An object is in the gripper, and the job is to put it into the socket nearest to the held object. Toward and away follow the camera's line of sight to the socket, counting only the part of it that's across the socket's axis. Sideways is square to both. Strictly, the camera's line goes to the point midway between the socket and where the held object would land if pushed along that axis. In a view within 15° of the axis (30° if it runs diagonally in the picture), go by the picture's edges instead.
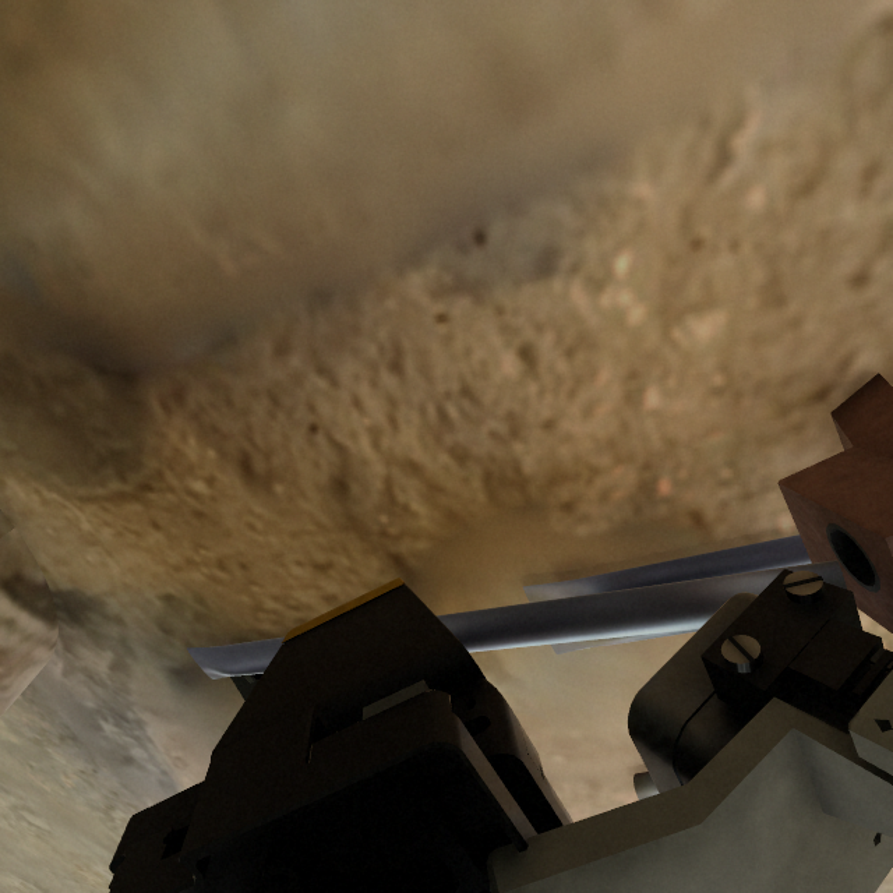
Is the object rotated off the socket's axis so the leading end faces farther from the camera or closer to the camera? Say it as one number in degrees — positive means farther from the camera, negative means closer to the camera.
-15.6
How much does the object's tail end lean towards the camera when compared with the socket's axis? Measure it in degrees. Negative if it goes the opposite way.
-15.6
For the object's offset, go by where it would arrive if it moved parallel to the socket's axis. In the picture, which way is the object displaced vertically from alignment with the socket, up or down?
Down
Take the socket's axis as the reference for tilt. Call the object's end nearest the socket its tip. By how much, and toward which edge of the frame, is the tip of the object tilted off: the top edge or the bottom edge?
16.9° toward the bottom edge
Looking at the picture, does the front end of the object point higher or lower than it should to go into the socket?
lower
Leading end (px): [845, 586]
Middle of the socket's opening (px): [851, 557]
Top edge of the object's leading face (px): [837, 559]
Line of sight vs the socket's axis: 70.9°
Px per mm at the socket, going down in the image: 5.1
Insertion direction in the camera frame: [0.89, -0.44, -0.13]
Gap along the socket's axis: 4 mm
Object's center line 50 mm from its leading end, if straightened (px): [631, 677]
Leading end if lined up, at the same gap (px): [833, 565]
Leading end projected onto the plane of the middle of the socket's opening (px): [864, 578]
